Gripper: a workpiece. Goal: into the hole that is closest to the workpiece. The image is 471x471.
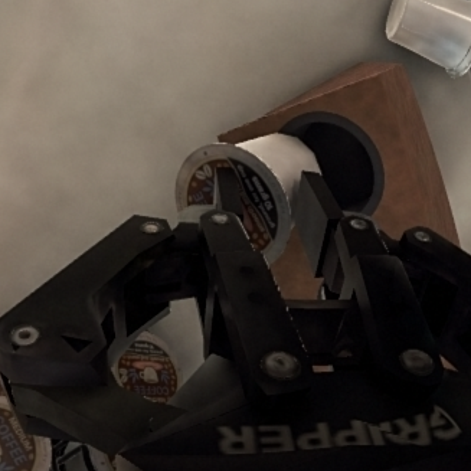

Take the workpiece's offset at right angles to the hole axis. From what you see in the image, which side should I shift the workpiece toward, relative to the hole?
The right
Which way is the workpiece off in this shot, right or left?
It's off to the left.
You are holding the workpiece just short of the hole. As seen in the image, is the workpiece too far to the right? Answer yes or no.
No
